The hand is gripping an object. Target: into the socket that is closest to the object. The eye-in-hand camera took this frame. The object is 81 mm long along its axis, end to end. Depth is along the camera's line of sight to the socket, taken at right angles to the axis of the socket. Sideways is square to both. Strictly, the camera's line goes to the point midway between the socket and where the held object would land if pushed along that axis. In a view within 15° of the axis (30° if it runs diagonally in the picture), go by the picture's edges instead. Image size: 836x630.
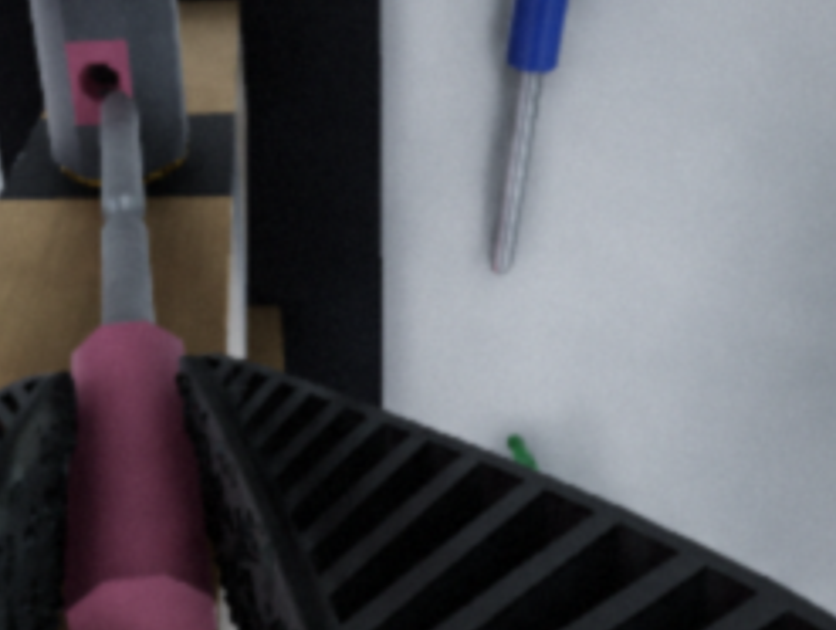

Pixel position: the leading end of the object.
(118, 97)
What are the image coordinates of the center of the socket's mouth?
(100, 82)
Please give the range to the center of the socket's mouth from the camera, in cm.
14.2 cm
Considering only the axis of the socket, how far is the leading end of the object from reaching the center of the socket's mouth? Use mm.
5 mm
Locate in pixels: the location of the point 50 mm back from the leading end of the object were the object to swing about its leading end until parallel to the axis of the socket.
(51, 283)
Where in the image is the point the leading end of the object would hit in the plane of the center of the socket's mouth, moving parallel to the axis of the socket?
(122, 86)
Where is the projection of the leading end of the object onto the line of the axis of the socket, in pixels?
(95, 93)
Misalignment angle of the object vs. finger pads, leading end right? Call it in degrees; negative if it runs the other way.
0
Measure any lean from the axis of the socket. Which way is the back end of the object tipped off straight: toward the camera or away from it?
The back end is tipped away from the camera.
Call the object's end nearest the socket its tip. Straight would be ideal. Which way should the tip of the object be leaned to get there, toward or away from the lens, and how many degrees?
Away from the lens, 2°
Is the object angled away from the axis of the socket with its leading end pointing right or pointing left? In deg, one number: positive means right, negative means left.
-12
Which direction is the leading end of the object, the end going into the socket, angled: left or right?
left
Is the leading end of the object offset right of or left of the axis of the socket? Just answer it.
Right
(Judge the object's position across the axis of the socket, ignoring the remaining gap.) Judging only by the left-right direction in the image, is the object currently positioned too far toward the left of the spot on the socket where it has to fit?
No
